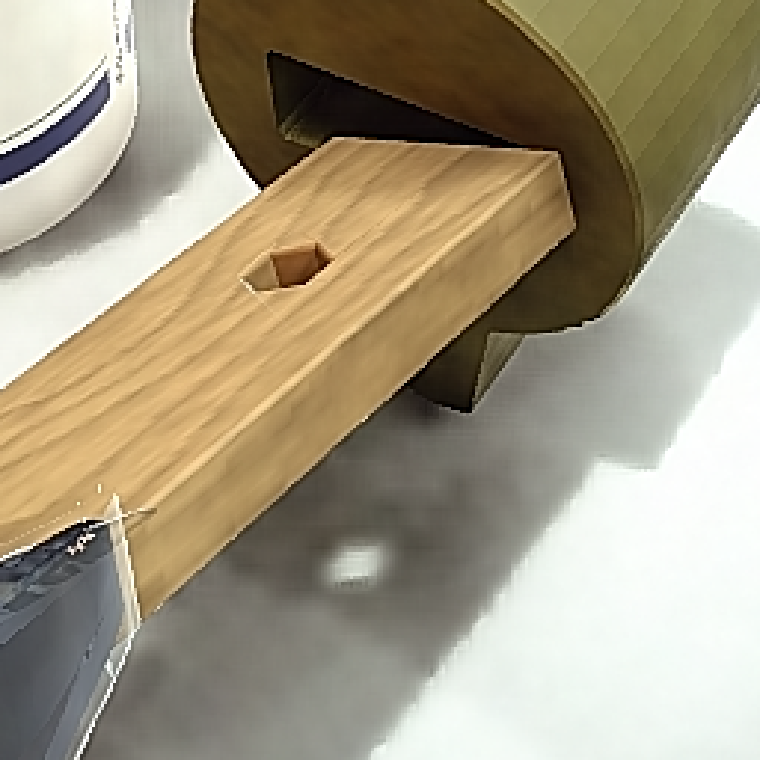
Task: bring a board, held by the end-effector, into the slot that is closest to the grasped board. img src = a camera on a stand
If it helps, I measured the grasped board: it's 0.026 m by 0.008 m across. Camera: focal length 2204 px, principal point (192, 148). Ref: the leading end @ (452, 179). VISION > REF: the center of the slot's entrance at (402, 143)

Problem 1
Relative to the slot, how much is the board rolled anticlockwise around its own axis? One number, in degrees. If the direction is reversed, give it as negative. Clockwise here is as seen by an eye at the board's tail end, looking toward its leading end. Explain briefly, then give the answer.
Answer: Across its leading end, its midline runs from (442, 140) to (462, 217)
Matched to the slot, that would run from (455, 143) to (449, 213)
So it's rolled about 20° anticlockwise
Answer: 20

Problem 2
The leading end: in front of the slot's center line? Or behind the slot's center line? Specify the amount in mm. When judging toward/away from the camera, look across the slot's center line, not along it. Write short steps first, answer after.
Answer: Leading end at (452, 179), slot at (402, 143)
Gap along the axis ≈ 1.5 mm
Pushed straight in, it lands at (460, 169)
Its miss has a component of 16.5 px toward the viewer
Scale that way ≈ 6.14 px/mm
Offset = 16.5 / 6.14 = 2.7 mm
Answer: 2.7 mm in front

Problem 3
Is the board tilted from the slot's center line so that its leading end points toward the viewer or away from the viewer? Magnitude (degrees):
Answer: 10° away

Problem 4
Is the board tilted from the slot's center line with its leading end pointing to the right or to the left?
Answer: Right
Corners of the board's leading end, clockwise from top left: (333, 133), (562, 149), (580, 228), (354, 206)
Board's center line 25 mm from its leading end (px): (290, 313)
